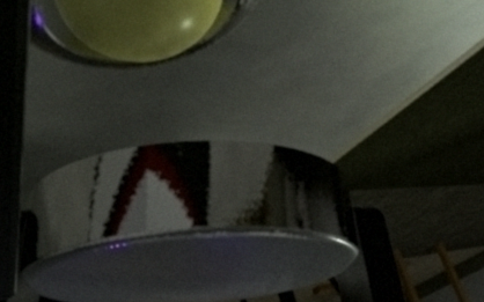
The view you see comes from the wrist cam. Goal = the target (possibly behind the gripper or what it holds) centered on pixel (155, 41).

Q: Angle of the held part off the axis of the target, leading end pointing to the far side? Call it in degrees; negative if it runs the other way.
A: -2

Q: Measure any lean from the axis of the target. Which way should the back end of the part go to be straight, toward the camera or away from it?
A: Toward the camera, by 2°.

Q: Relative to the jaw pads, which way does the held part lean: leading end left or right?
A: Left

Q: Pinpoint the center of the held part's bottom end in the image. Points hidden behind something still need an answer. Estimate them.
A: [195, 203]

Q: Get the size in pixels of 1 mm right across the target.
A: 4.2

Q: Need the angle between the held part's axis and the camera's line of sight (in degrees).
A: 72

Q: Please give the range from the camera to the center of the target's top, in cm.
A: 14.5 cm

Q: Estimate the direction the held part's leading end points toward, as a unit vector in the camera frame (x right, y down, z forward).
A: [-0.10, -0.87, 0.47]

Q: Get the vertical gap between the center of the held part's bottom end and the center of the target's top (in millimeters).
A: 42.8

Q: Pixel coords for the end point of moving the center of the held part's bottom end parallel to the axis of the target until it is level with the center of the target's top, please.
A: [156, 40]

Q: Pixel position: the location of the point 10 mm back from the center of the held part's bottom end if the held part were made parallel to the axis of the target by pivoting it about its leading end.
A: [206, 250]
